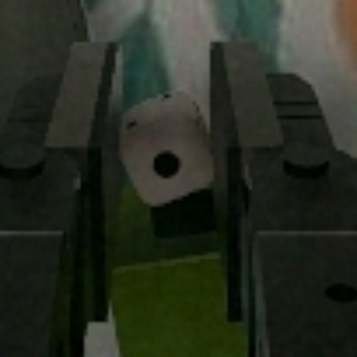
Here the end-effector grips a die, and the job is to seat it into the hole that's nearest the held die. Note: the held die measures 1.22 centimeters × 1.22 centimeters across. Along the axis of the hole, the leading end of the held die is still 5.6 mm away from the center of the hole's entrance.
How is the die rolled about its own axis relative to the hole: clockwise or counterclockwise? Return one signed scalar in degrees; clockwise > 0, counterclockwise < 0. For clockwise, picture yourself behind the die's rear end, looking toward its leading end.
1

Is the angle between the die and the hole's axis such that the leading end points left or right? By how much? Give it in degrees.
15° right

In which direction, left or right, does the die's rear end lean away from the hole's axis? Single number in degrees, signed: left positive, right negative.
15

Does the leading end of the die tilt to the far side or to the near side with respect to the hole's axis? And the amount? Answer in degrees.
0°

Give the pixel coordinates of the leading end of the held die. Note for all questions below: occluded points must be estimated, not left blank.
[183, 182]

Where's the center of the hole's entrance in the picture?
[196, 211]

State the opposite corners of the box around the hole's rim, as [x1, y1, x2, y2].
[149, 183, 247, 240]

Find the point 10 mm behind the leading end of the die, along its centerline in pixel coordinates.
[155, 123]

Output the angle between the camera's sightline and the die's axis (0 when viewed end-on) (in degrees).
66

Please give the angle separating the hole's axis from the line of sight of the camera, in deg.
64

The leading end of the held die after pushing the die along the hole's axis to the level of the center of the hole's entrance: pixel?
[189, 218]

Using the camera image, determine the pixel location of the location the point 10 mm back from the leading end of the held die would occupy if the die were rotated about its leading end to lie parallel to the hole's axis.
[172, 117]
